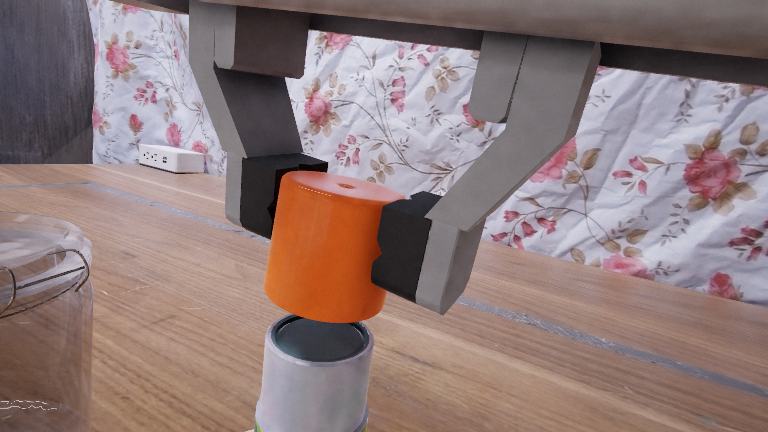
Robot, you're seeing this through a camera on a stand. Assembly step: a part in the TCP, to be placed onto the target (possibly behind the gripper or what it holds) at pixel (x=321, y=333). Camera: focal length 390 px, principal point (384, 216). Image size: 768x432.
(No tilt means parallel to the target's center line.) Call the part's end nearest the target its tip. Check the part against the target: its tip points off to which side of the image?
Left

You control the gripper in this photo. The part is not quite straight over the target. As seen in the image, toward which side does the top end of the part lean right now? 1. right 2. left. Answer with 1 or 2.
1

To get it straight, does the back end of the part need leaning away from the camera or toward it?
Away from the camera
